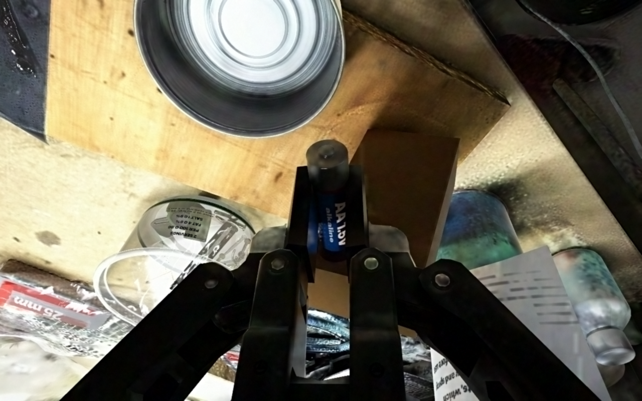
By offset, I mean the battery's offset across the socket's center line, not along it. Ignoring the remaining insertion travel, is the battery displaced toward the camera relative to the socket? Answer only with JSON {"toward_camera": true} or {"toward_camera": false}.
{"toward_camera": false}
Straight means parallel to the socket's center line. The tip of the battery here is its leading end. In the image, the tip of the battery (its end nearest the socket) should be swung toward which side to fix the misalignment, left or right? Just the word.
right
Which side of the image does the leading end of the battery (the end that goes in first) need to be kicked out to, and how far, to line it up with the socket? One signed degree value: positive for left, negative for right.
-2.7°
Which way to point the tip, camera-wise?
Toward the camera.
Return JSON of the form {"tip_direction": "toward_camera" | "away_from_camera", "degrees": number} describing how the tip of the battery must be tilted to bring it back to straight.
{"tip_direction": "toward_camera", "degrees": 6.1}
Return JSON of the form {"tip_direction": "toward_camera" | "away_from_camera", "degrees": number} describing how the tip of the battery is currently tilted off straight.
{"tip_direction": "away_from_camera", "degrees": 6.1}
